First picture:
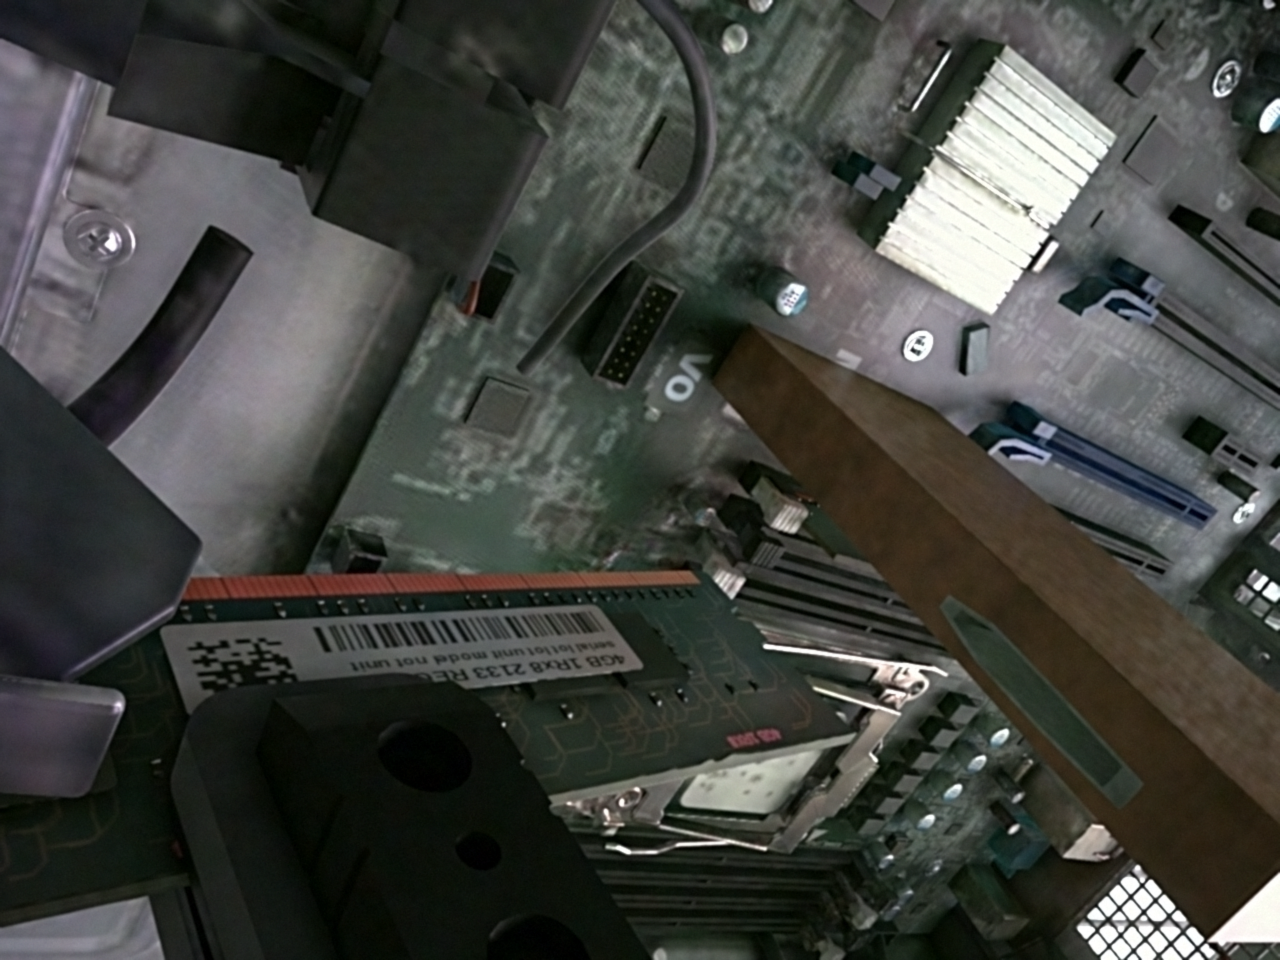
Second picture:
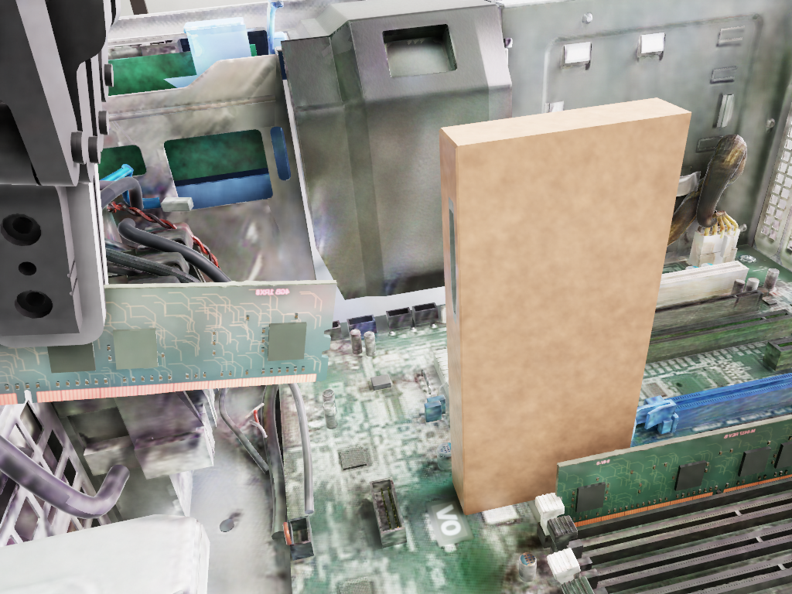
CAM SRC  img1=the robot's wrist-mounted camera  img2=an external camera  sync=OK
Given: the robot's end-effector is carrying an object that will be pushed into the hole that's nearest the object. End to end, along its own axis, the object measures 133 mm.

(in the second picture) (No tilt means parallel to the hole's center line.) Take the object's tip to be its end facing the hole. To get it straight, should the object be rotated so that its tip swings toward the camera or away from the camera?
Toward the camera
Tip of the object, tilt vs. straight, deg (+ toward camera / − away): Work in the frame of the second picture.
-12°
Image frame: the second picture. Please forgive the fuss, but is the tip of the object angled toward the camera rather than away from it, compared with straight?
No
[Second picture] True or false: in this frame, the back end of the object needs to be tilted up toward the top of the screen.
False
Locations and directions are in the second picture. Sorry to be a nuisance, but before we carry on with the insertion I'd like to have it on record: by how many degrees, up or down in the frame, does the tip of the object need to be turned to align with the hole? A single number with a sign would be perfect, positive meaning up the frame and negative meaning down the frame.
+8°
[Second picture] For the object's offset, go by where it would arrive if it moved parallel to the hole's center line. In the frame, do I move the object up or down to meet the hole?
up
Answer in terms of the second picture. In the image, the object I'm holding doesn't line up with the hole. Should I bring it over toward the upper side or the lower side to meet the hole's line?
upper
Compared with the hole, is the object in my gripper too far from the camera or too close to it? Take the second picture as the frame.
It's too close to the camera.
